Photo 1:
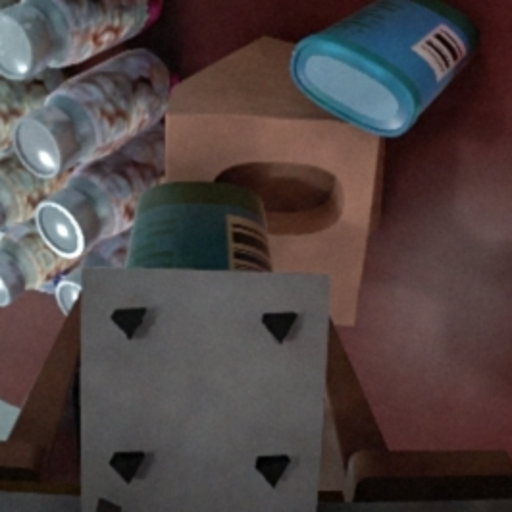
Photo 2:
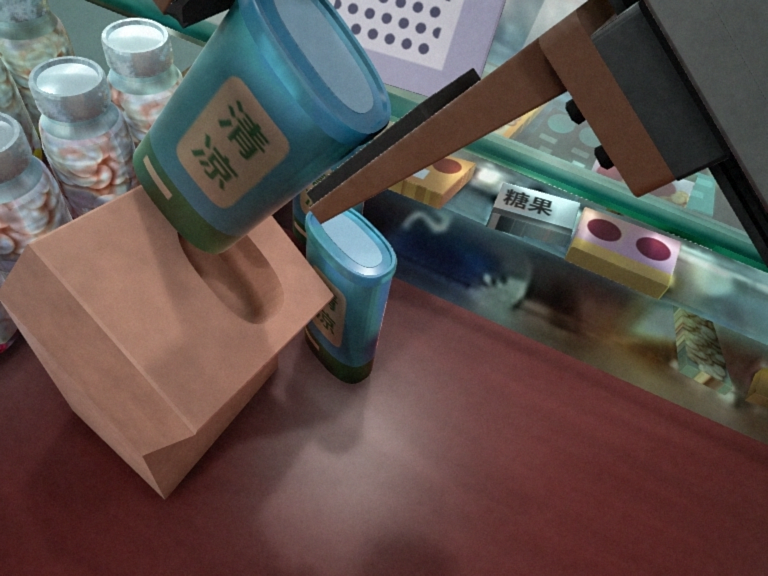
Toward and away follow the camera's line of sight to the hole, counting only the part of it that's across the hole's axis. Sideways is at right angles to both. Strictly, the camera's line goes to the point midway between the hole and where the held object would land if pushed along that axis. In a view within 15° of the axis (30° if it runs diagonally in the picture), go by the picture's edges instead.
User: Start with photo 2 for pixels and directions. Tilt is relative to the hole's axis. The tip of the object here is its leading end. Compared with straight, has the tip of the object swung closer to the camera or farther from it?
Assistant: farther

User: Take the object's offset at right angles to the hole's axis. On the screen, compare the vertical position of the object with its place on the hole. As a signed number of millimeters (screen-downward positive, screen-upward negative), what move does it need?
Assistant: +24.4 mm

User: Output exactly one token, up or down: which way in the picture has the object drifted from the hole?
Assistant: up

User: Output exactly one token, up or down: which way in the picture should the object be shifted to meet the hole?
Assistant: down
